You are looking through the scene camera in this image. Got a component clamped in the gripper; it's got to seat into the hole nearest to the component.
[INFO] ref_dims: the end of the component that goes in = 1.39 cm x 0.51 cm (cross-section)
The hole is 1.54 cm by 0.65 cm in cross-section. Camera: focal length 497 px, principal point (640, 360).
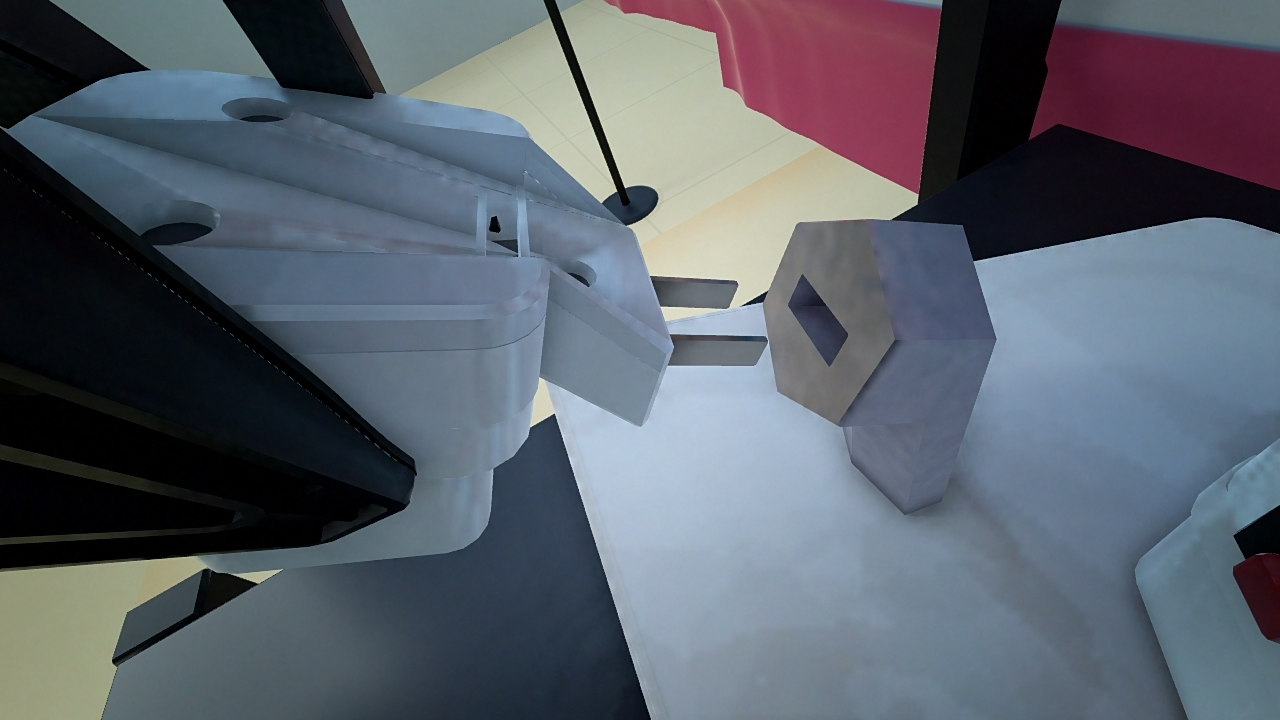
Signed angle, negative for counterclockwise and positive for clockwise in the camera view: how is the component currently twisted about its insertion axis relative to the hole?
3°
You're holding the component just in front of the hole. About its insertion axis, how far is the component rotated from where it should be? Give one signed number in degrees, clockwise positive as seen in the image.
+3°
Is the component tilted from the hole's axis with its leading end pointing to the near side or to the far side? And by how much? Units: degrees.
1° to the far side
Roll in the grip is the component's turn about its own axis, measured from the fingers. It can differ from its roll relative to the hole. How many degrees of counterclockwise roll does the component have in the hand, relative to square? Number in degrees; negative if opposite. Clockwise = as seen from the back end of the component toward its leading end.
+6
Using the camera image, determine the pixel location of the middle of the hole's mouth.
(815, 318)
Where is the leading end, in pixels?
(746, 321)
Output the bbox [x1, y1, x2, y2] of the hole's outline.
[787, 273, 849, 367]
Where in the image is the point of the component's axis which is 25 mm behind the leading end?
(582, 316)
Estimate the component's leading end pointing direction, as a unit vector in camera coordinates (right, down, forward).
[0.96, 0.00, 0.29]
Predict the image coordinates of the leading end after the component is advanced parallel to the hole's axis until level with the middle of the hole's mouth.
(814, 321)
